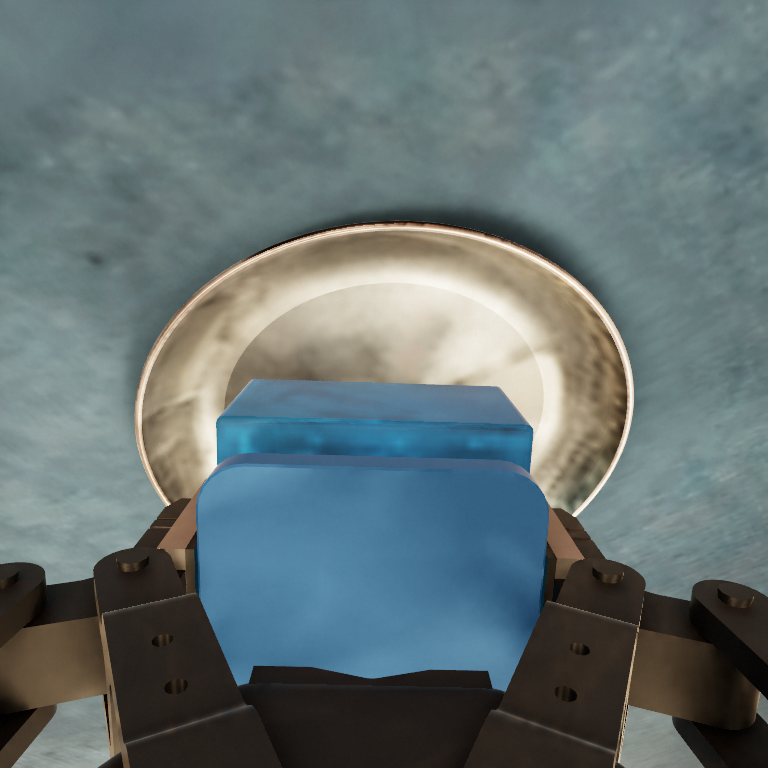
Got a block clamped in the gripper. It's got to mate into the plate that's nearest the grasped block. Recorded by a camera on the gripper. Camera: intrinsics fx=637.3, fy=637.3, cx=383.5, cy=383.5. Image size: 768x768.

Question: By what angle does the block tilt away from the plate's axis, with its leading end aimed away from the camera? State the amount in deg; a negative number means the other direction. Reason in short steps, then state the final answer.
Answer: If it were straight, the block would be seen about 49° from end-on
It's seen about 23° from end-on
Its back end leans 49 - 23 = 26° towards the camera, so its leading end points away from the camera
Answer: 26

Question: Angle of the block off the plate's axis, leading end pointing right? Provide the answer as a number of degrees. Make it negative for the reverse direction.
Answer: 1

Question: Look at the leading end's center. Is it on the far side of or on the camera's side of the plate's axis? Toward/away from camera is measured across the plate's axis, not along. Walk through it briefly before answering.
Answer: Leading end at (372, 499), plate at (388, 451)
Gap along the axis ≈ 17.8 mm
Pushed straight in, it lands at (369, 450)
Its miss has a component of 2.5 px towards the camera
Scale that way ≈ 2.53 px/mm
Offset = 2.5 / 2.53 = 1.0 mm
Answer: camera's side
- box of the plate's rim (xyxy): [142, 233, 627, 587]
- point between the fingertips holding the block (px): (371, 523)
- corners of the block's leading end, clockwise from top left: (249, 377), (501, 385), (484, 609), (252, 604)
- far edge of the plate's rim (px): (397, 588)
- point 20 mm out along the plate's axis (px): (394, 506)
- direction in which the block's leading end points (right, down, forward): [-0.01, -0.23, 0.97]
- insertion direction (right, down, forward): [-0.06, -0.63, 0.78]
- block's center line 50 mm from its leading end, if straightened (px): (384, 692)
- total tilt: 26 degrees
